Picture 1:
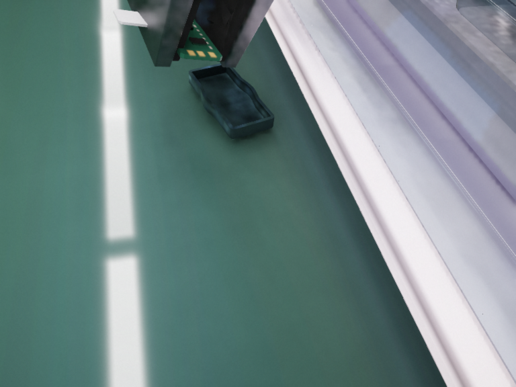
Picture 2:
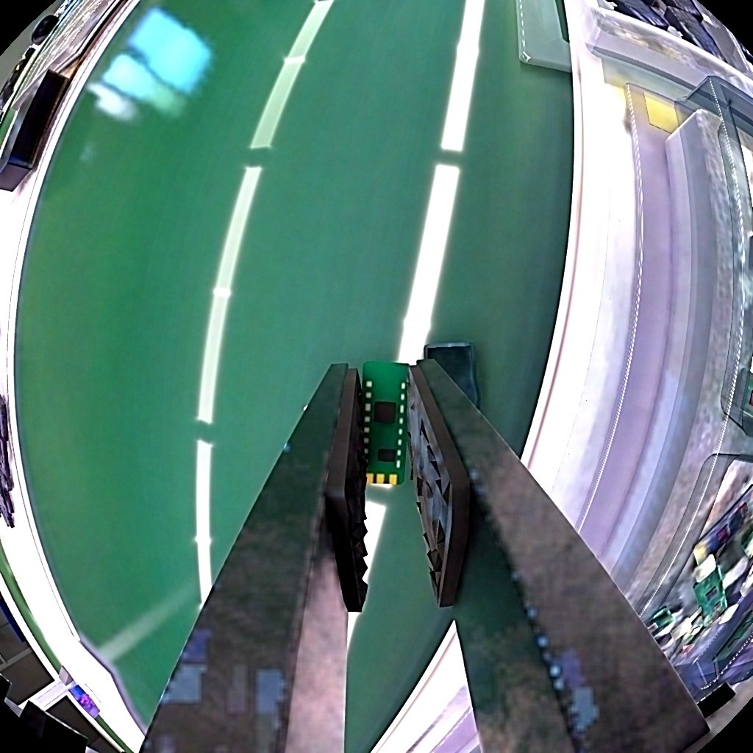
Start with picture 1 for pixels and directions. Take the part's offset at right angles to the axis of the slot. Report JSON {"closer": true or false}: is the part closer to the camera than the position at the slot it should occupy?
{"closer": true}

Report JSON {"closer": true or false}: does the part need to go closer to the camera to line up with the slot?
{"closer": false}

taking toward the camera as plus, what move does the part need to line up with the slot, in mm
-7.6 mm

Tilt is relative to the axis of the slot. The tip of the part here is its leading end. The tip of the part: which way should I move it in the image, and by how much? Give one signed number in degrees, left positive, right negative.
-12°

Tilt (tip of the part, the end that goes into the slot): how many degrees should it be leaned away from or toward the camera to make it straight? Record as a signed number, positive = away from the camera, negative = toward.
8°

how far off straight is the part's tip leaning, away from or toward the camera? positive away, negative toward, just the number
-8°

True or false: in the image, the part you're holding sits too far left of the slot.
True
